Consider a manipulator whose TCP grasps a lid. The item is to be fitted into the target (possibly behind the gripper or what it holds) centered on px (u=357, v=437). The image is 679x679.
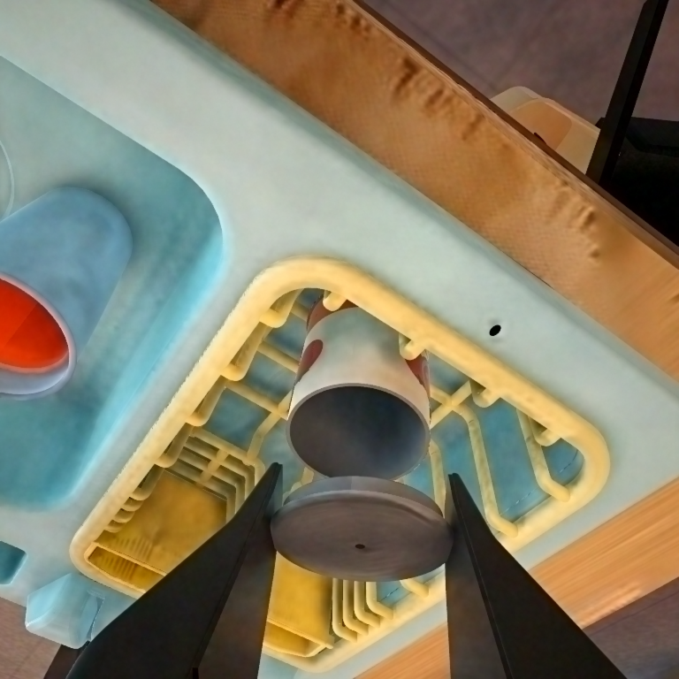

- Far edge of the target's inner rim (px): (354, 483)
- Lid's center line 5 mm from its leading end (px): (361, 536)
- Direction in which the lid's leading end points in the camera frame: [0.08, -0.73, 0.68]
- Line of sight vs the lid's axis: 62°
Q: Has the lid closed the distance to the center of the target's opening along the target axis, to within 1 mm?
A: No
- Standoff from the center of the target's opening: 35.4 mm
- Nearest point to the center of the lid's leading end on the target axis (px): (349, 533)
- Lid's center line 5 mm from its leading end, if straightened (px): (361, 534)
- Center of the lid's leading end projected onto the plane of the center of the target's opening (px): (368, 421)
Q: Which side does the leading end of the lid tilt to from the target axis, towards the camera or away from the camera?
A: Towards
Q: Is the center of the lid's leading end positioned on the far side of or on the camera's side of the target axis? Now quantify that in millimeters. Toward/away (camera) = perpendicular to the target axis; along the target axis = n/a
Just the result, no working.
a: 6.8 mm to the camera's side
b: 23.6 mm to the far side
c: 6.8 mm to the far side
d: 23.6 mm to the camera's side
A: a
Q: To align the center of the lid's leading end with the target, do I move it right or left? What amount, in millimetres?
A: Left, 3.0 mm
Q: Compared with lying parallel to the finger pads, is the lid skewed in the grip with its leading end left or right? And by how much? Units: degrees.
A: 0°
